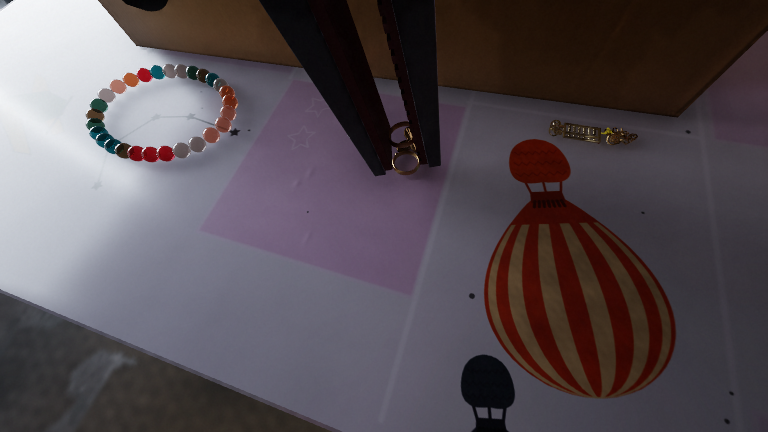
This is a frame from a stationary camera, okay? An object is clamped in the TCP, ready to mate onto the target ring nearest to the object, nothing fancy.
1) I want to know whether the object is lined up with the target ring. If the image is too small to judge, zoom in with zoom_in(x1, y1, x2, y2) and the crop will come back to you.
zoom_in(360, 110, 460, 210)
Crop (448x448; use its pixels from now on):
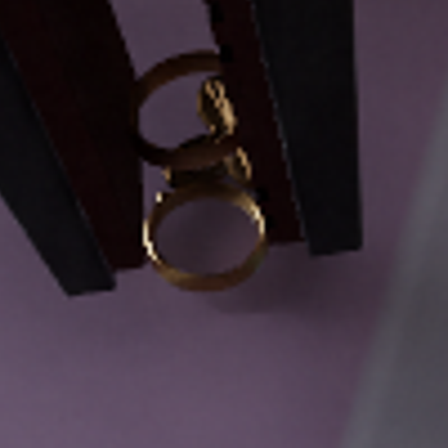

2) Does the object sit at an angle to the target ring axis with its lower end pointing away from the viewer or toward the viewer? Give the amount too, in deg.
Toward, 3°

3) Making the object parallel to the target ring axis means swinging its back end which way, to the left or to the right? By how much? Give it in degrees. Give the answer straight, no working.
Right, 9°

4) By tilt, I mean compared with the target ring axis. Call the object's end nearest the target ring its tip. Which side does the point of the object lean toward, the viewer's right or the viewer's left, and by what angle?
The viewer's right, 9°

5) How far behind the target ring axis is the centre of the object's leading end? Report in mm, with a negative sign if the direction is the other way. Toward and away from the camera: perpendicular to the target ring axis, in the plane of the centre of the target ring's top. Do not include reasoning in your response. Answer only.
0.1

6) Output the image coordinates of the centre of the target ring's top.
(202, 227)

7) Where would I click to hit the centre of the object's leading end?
(198, 117)

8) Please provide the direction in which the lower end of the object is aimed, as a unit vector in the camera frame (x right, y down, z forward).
[0.25, 0.48, 0.84]

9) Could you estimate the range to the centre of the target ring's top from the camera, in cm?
14.0 cm

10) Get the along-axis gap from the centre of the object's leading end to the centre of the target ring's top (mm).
15.9 mm

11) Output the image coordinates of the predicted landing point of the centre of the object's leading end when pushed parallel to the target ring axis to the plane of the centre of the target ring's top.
(205, 226)

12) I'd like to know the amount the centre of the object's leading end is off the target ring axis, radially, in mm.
0.3 mm
